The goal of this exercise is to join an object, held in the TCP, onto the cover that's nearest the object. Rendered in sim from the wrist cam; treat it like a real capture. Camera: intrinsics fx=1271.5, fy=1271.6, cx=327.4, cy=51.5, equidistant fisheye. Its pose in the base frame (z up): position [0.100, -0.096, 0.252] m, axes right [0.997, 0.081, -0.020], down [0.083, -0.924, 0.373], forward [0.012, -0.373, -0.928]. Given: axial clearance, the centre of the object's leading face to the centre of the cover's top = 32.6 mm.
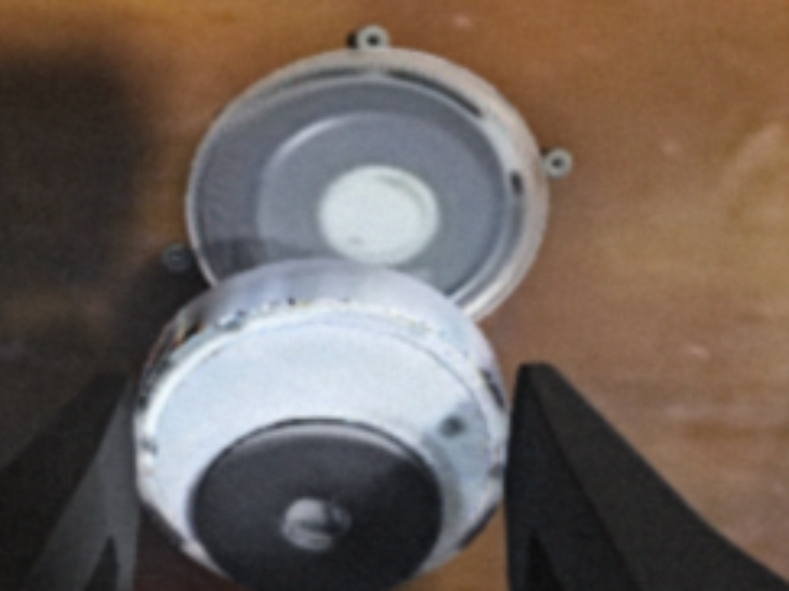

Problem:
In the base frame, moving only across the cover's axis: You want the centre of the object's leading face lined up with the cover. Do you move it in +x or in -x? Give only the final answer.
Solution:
+x
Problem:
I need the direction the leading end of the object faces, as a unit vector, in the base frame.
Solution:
[-0.01, -0.04, -1.00]
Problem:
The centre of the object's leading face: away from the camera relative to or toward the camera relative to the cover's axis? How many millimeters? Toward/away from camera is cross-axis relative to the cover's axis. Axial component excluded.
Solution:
Away, 3 mm
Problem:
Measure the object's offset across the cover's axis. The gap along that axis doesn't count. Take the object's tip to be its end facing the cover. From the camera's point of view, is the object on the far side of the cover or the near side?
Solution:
The far side
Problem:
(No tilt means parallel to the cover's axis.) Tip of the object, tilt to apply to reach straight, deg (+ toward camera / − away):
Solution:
2°
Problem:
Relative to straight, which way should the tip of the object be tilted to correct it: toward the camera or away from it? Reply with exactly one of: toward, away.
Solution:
toward
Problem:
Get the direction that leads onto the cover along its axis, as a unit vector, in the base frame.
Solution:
[0.00, 0.00, -1.00]
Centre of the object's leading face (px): [322, 417]
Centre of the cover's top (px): [375, 226]
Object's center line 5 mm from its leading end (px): [321, 448]
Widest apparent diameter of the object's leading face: 365 px
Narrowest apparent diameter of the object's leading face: 291 px
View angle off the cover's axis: 30°
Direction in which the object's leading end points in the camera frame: [0.00, -0.34, 0.94]
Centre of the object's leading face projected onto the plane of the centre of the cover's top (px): [328, 244]
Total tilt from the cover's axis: 2°
